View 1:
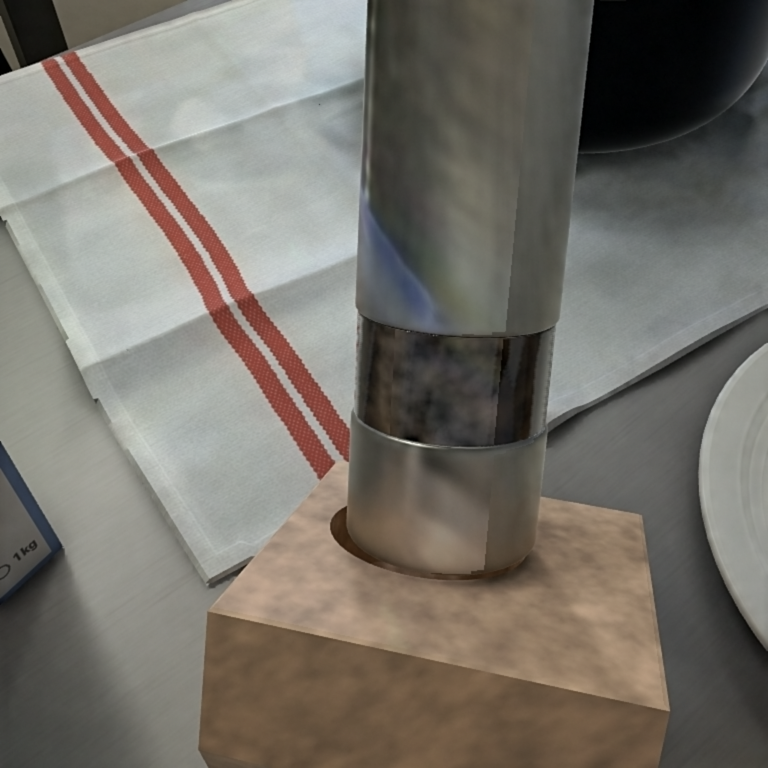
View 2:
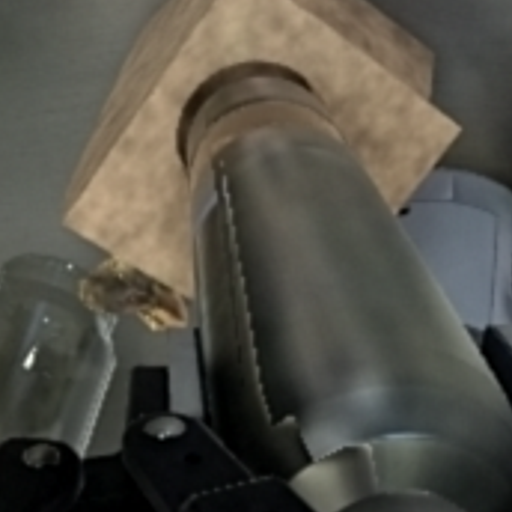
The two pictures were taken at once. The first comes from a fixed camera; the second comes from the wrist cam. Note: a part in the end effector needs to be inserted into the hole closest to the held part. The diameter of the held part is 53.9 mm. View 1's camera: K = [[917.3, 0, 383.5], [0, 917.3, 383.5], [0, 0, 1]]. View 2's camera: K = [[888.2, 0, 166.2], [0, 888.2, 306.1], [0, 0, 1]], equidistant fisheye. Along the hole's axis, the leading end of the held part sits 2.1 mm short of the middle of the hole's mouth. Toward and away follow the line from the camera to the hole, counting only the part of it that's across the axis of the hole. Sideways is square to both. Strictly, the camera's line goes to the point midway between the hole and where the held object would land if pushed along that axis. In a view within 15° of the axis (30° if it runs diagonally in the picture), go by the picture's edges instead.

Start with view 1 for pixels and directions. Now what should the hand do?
Tilt the part's tail end 3° right and 3° to the far side, pivoting on its leading end. Shift the part 3.5 mm left and 1.8 mm to the far side. Then slide it straight in.
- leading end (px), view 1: (440, 531)
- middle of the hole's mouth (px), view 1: (427, 533)
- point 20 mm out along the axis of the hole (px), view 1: (436, 469)
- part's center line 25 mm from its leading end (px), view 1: (446, 449)
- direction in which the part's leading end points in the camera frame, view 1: [-0.05, 0.95, 0.30]
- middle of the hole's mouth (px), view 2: (255, 138)
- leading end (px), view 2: (261, 148)
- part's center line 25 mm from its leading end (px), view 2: (269, 170)
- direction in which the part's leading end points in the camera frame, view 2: [0.00, -0.45, 0.89]
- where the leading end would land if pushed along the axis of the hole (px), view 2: (261, 147)
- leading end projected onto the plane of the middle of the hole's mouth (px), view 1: (439, 538)

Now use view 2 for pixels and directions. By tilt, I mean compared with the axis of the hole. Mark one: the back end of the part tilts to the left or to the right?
left
